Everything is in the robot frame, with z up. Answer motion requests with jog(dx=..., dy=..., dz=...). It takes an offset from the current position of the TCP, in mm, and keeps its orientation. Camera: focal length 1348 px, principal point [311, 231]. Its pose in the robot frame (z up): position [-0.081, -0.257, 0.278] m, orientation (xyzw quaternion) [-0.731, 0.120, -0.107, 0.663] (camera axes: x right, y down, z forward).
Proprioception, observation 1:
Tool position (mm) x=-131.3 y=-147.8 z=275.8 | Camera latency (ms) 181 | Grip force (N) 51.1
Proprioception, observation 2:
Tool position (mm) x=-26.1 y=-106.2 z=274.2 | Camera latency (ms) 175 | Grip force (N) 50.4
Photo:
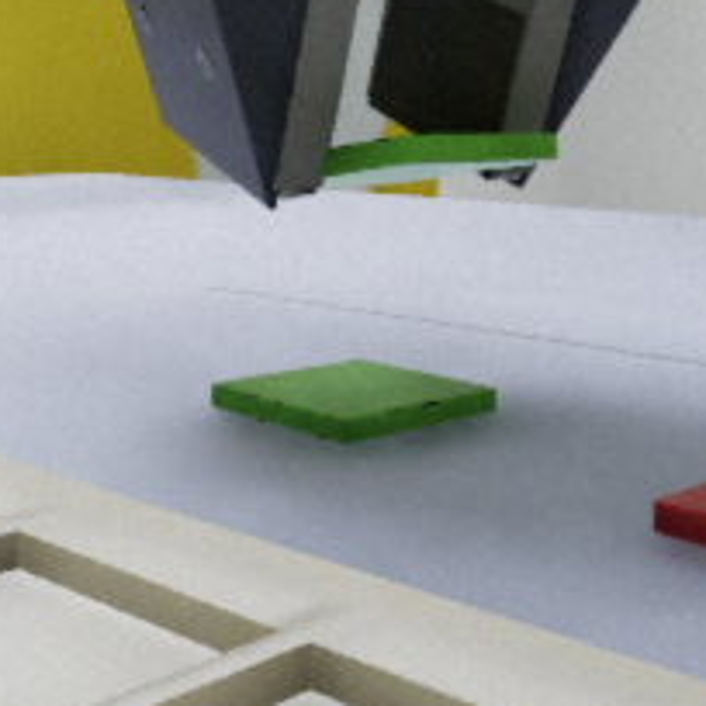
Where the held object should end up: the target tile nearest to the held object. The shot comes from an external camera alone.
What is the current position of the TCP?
x=-26.1 y=-106.2 z=274.2

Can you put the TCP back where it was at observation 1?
jog(dx=-105.2, dy=-41.6, dz=1.6)
